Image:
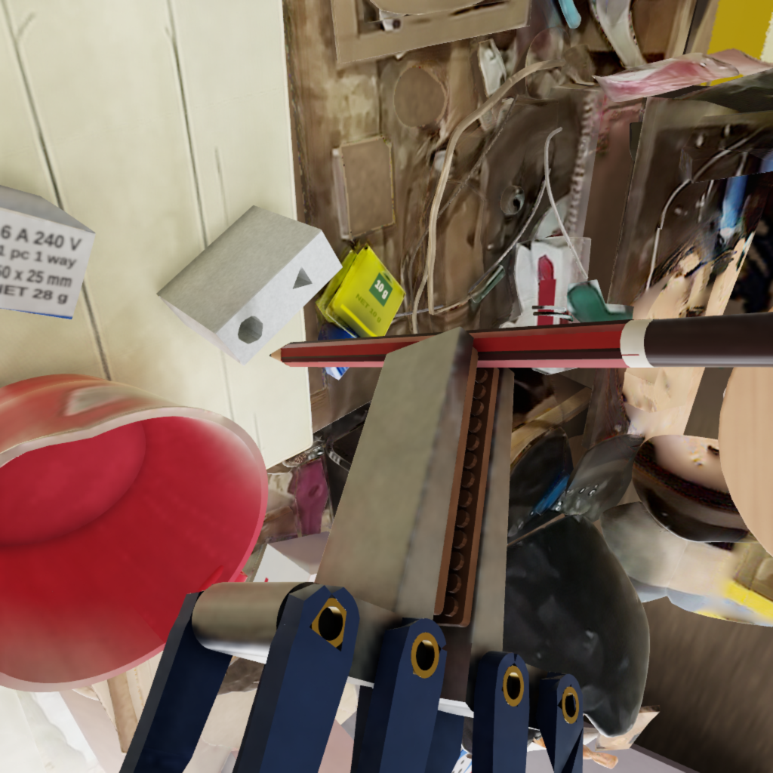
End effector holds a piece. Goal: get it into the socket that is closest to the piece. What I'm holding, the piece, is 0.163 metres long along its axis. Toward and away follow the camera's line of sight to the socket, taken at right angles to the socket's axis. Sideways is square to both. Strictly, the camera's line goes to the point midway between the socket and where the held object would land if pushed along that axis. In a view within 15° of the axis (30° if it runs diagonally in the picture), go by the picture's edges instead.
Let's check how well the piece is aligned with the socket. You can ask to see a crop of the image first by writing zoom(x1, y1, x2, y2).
zoom(190, 300, 330, 440)
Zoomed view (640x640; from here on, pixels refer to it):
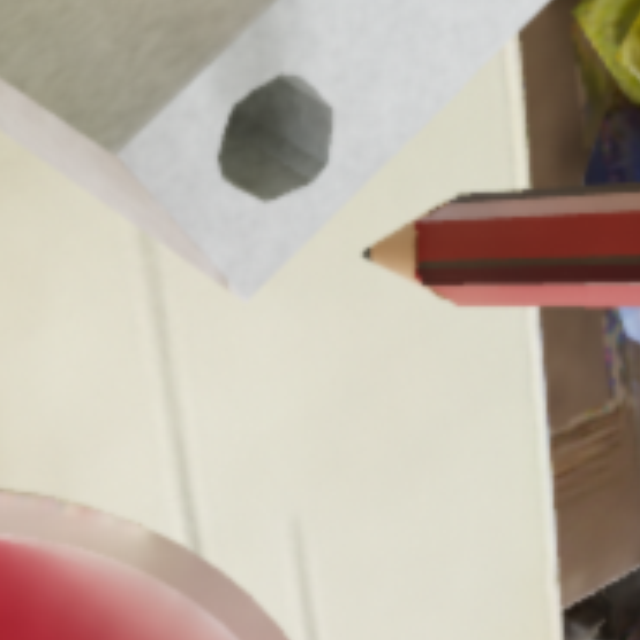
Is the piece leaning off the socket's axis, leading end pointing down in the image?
yes
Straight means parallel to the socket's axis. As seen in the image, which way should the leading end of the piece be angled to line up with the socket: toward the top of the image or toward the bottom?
top
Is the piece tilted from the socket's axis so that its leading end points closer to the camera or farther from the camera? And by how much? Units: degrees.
farther, 18°
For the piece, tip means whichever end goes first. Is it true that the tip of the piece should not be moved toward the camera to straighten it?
No
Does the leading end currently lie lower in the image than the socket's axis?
yes
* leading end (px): (364, 254)
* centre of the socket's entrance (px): (277, 139)
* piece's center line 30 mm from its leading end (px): (562, 247)
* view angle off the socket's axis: 37°
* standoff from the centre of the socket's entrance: 17.3 mm
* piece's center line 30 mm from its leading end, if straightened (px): (598, 404)
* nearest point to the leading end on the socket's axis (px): (395, 212)
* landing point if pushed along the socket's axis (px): (248, 179)
